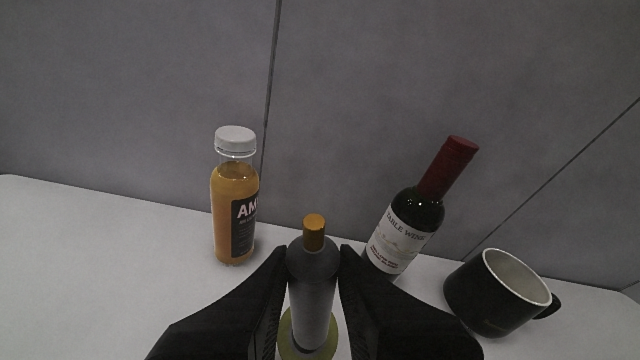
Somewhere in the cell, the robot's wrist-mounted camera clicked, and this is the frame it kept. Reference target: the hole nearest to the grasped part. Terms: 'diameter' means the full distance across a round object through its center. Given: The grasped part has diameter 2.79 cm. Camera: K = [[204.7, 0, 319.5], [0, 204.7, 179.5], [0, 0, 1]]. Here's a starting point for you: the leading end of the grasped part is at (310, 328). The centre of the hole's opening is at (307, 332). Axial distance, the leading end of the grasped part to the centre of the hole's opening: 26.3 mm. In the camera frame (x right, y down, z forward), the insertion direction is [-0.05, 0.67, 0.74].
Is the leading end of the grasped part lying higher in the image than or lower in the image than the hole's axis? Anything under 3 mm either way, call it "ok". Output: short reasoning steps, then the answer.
Leading end at (310, 328), hole at (307, 332)
Gap along the axis ≈ 26.3 mm
Pushed straight in, it lands at (310, 332)
Its miss has a component of 0.5 px up in the image
Scale that way ≈ 1.4 px/mm
Offset = 0.5 / 1.4 = 0.4 mm
Answer: ok
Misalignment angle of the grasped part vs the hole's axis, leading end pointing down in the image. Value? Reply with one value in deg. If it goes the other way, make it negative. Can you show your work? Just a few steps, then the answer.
Leading end at (310, 328)
50 mm back along its center line: (311, 299)
If it were straight, that would be at (311, 317)
The difference has a component of 18.2 px up in the image
At about 1.84 px/mm, that's 18.2 / 1.84 = 9.9 mm
Its tail end leans asin(9.9 / 50) = 11° that way, so its leading end points down in the image
Answer: +11
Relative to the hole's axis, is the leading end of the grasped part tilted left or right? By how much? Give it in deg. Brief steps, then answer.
Leading end at (310, 328)
50 mm back along its center line: (311, 299)
If it were straight, that would be at (311, 317)
The difference has a component of 0.7 px left
At about 1.58 px/mm, that's 0.7 / 1.58 = 0.4 mm
Its tail end leans asin(0.4 / 50) = 0° that way
Answer: 0°
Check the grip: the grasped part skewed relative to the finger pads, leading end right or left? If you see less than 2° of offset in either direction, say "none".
none
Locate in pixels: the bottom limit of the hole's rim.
(307, 353)
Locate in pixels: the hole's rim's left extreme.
(291, 332)
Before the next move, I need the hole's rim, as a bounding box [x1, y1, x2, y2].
[291, 313, 323, 353]
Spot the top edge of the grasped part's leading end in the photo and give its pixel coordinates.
(311, 308)
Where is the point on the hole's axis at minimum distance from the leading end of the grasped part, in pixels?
(308, 328)
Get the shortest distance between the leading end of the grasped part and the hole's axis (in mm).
2.0
